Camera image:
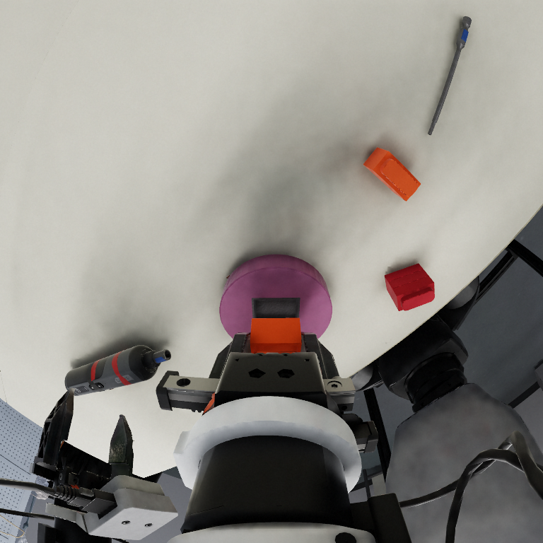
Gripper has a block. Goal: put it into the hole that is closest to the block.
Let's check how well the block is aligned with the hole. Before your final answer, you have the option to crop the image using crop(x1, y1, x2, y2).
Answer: crop(220, 260, 320, 360)
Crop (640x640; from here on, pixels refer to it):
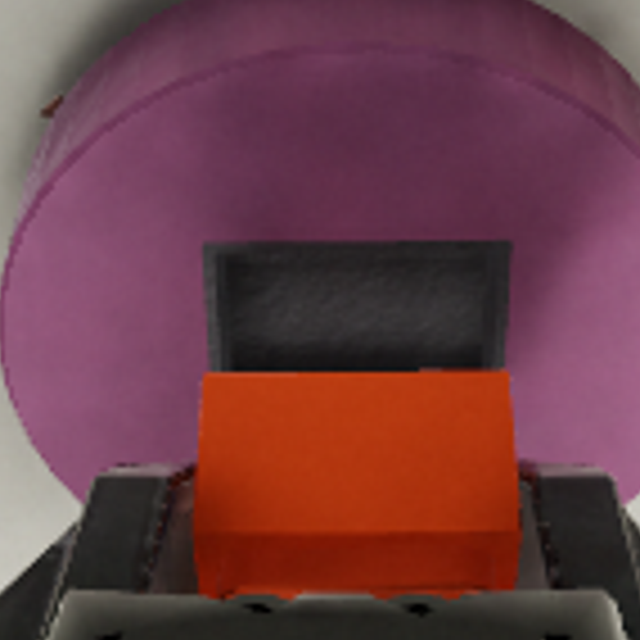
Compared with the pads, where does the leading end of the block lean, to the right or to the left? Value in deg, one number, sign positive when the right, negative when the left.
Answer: -1
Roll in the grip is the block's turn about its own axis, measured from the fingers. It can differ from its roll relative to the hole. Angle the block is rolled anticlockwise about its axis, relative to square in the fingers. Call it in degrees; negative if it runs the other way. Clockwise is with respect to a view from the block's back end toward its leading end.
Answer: -1
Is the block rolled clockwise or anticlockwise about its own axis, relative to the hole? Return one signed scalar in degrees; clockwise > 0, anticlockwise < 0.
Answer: 0
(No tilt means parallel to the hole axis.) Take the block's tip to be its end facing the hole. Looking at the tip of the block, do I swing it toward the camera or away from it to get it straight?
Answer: Away
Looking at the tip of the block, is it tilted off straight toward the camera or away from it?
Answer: Toward
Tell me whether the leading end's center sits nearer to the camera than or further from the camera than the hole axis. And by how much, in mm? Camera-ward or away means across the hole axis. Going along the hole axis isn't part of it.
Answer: Nearer, 2.4 mm
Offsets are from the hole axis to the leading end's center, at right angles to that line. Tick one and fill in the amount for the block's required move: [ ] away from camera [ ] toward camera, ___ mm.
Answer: Away from camera, 2.4 mm
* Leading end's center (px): (356, 464)
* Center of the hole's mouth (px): (357, 361)
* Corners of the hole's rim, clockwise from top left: (214, 252), (499, 249), (487, 459), (227, 461)
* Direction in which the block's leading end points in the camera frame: [0.01, -0.64, 0.77]
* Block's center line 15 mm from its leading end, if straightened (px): (357, 566)
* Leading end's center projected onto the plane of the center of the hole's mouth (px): (355, 345)
